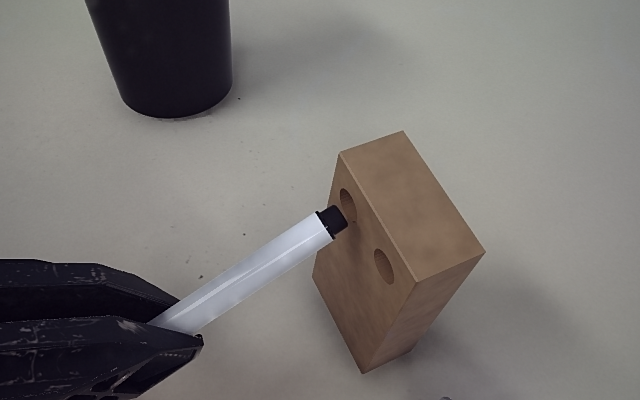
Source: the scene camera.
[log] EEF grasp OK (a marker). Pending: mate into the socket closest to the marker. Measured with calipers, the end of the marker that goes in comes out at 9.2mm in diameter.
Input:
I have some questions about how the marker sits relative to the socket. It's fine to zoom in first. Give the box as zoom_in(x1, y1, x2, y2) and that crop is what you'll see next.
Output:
zoom_in(220, 90, 430, 300)
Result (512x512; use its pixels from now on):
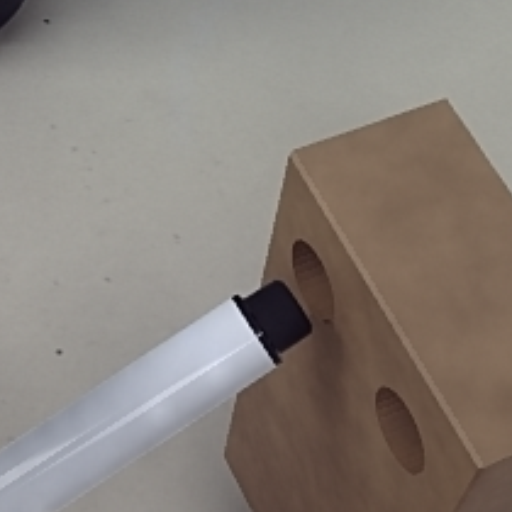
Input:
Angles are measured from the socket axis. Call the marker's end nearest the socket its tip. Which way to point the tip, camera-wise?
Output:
Away from the camera.
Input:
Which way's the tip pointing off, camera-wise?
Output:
Toward the camera.
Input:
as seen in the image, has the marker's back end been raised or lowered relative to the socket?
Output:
it's been lowered.
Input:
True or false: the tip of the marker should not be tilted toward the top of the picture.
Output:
True
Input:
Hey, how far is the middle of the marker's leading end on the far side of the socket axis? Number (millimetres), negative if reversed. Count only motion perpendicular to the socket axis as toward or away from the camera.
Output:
-3
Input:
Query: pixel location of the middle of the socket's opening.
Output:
[312, 281]
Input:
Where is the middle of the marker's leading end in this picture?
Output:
[297, 303]
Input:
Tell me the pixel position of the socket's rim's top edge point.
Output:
[296, 240]
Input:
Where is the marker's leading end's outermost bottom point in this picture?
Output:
[315, 330]
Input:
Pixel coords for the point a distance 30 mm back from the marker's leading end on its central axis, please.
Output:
[72, 451]
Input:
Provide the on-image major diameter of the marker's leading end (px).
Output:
66 px
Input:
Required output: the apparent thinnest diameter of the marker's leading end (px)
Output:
2 px
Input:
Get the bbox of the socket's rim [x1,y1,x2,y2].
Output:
[291, 239, 334, 323]
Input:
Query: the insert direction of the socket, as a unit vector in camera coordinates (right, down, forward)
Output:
[0.89, -0.33, 0.31]
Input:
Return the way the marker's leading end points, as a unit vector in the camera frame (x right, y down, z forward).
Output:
[0.83, -0.55, 0.01]
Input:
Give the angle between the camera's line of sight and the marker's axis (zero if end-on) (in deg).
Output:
88 degrees
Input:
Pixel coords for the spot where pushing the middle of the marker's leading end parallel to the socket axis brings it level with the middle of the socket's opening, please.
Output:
[328, 291]
